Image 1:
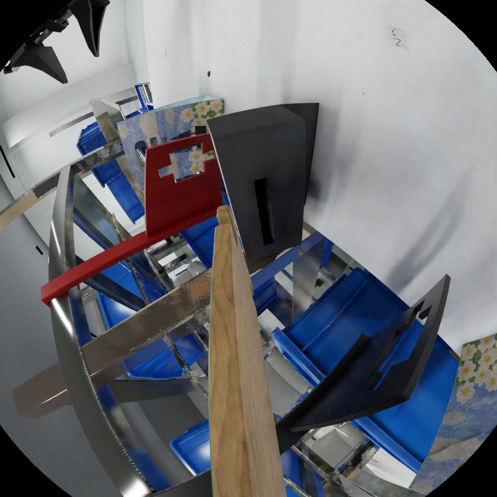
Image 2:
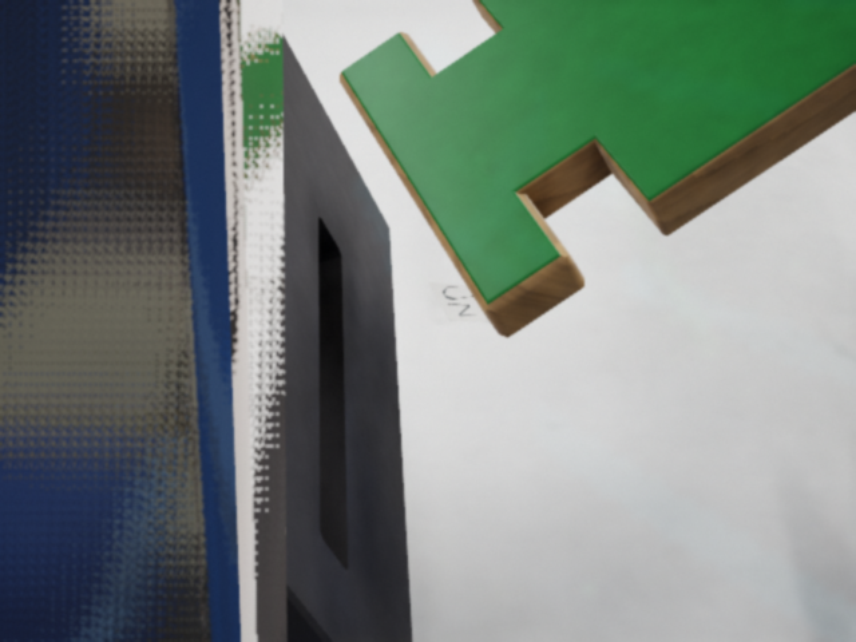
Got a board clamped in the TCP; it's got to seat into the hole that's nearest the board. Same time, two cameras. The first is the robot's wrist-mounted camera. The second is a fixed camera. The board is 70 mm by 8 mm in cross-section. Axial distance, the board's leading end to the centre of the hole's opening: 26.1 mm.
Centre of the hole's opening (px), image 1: [266, 216]
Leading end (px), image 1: [236, 250]
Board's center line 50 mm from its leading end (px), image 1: [241, 305]
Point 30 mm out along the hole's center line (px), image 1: [279, 244]
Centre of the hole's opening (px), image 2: [332, 377]
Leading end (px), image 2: [411, 195]
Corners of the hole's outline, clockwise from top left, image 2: [318, 213], [341, 252], [348, 573], [320, 535]
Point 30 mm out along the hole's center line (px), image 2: [500, 326]
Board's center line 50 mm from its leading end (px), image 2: [687, 8]
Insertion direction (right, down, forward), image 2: [-0.93, 0.29, 0.22]
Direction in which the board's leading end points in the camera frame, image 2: [-0.83, 0.55, 0.06]
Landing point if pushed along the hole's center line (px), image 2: [255, 246]
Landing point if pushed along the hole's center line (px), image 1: [229, 224]
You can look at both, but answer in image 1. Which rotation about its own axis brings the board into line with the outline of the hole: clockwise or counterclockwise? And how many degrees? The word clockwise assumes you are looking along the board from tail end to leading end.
0°
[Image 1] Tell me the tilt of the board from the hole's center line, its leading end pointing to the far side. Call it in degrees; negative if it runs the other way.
18
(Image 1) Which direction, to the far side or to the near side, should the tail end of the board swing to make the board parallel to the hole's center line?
Far side
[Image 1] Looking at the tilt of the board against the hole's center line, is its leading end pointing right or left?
Right
